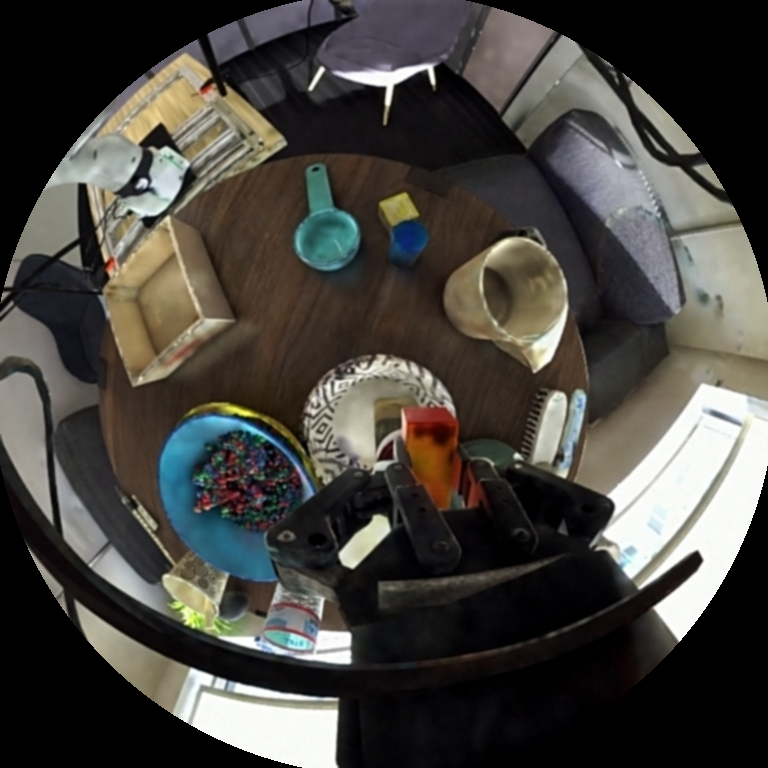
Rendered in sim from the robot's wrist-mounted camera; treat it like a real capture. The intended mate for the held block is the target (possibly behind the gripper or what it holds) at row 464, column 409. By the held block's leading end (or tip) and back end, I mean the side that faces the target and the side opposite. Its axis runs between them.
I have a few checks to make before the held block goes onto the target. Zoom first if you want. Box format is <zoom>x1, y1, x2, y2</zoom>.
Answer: <zoom>350, 350, 530, 530</zoom>
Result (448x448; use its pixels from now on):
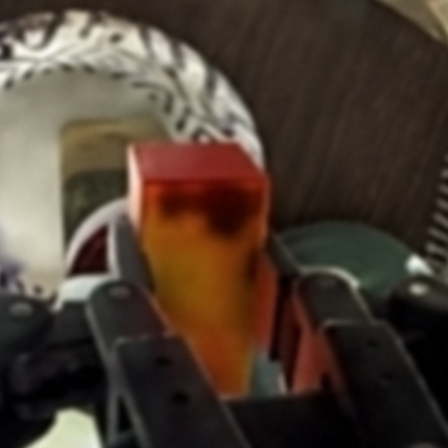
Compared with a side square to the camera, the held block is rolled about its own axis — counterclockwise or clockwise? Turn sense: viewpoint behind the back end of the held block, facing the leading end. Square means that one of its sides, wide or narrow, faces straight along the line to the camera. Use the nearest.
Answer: Clockwise
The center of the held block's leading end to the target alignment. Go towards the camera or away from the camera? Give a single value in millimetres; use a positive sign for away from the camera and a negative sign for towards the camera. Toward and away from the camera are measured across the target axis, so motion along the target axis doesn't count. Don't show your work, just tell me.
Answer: 8.2
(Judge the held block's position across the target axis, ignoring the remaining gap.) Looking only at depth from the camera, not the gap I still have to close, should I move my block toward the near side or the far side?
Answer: Toward the far side.
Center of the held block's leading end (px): [180, 247]
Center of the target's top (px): [147, 285]
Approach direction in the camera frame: [-0.05, -0.19, 0.98]
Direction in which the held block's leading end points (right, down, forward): [-0.02, -0.20, 0.98]
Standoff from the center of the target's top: 1.3 mm
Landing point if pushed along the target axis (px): [179, 245]
